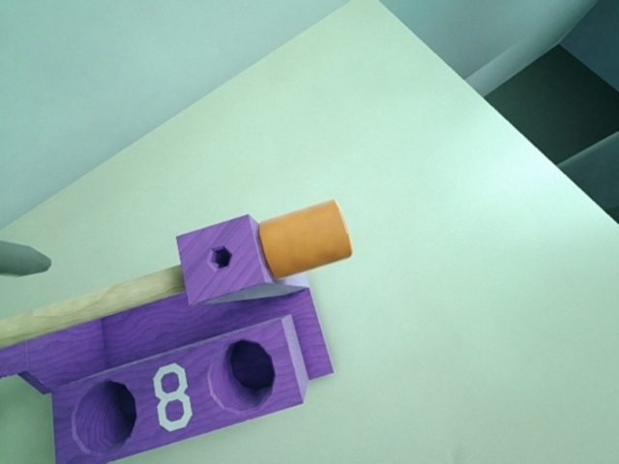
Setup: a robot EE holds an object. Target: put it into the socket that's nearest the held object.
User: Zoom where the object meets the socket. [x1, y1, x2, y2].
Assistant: [0, 70, 350, 420]
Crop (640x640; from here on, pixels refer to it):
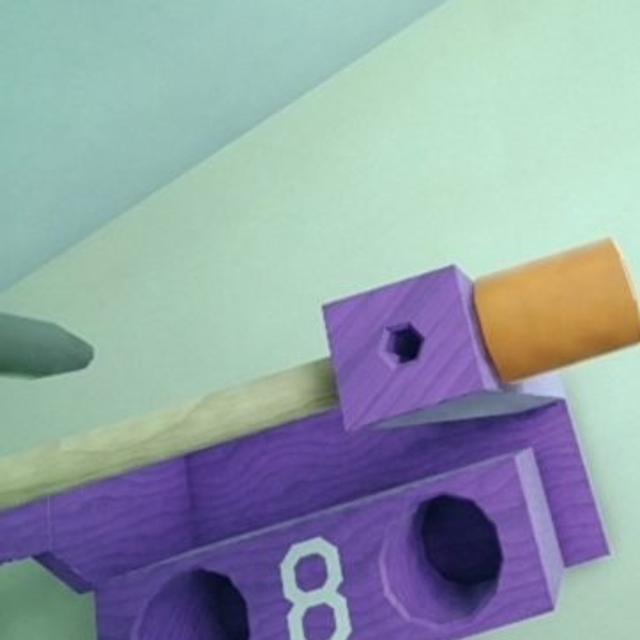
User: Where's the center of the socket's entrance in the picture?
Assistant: x=400, y=345
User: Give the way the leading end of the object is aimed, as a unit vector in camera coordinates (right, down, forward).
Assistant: [0.11, 0.28, 0.95]
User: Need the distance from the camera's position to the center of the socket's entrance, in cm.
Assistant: 8.5 cm
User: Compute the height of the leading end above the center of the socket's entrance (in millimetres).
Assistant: 41.8 mm
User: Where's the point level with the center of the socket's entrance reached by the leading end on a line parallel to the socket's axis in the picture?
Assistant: x=352, y=380
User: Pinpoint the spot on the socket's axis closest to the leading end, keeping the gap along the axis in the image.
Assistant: x=188, y=285
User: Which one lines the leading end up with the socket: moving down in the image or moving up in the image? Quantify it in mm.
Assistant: Up, 7.0 mm
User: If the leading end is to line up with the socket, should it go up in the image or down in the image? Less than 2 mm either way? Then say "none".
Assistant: Up
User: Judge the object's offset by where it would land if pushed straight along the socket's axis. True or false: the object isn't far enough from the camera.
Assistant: False
